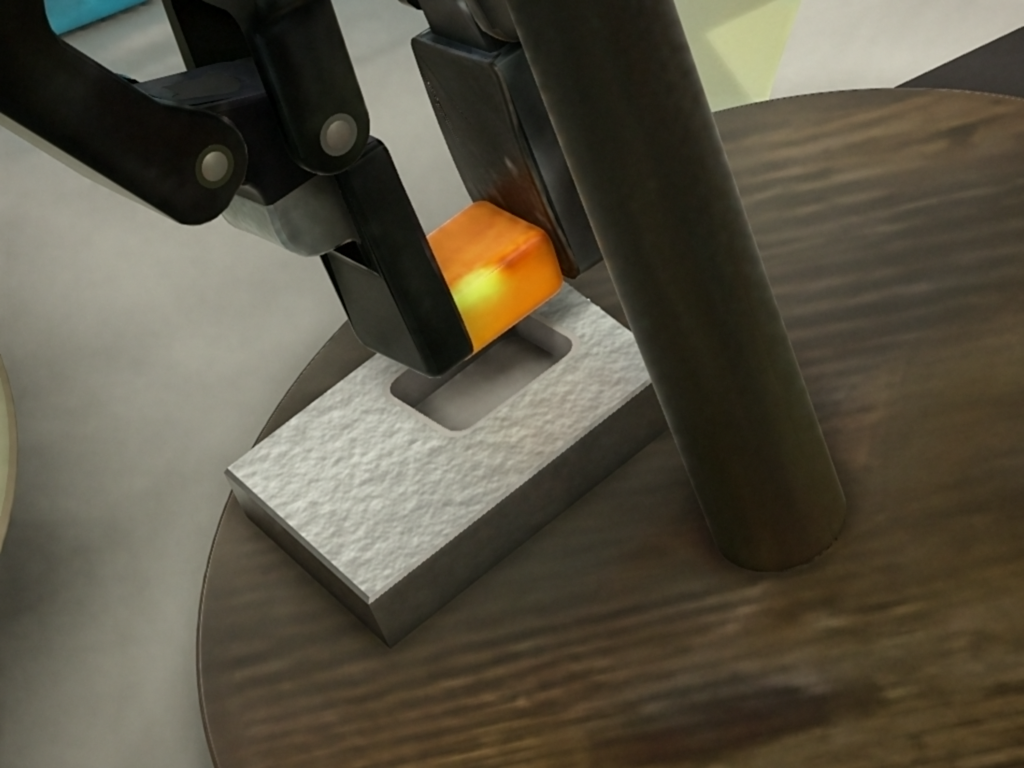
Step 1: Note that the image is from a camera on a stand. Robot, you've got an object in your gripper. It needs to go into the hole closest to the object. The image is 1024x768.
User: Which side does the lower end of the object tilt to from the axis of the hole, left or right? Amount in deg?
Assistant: 1° right
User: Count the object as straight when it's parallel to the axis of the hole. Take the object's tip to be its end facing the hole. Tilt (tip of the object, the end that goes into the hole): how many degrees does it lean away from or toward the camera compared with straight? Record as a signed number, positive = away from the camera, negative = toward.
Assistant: -3°
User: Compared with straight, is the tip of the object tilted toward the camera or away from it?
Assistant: The tip is tilted 3° toward the camera.
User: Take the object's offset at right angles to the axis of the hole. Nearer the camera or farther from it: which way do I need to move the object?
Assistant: Nearer the camera.
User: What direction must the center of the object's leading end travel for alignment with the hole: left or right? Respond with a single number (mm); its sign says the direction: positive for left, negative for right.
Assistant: 3
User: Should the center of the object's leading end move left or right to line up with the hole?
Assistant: left
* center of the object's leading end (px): (482, 312)
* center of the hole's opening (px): (480, 366)
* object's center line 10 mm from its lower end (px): (460, 263)
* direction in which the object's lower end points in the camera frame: [0.30, 0.69, 0.66]
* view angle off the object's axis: 50°
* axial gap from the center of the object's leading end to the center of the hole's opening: 7 mm
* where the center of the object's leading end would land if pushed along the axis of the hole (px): (496, 346)
